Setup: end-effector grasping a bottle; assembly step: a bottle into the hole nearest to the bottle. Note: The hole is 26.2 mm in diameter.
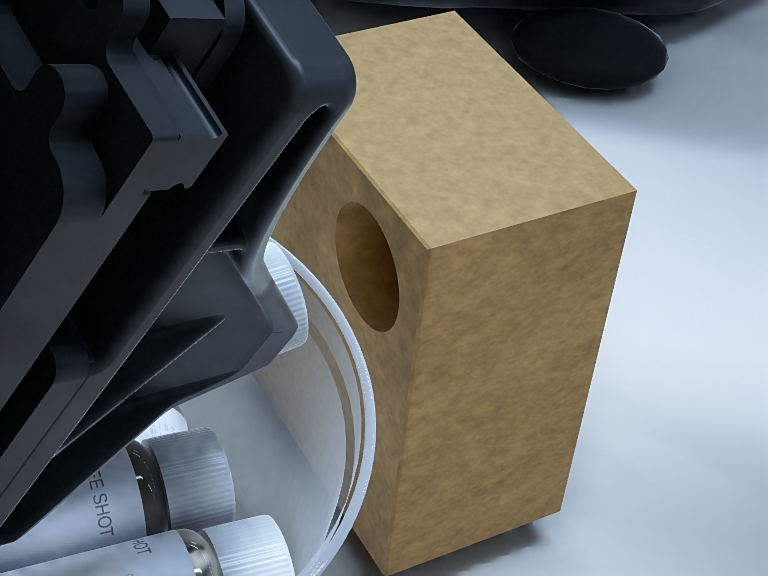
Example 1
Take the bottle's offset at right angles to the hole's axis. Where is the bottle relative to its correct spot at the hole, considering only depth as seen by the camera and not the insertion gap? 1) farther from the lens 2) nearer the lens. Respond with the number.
1
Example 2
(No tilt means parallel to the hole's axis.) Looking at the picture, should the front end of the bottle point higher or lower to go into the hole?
lower
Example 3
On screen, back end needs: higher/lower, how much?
Higher, 3°
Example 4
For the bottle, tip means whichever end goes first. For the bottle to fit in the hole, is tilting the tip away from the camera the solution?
Yes
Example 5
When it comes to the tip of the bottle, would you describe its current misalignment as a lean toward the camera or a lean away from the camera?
Toward
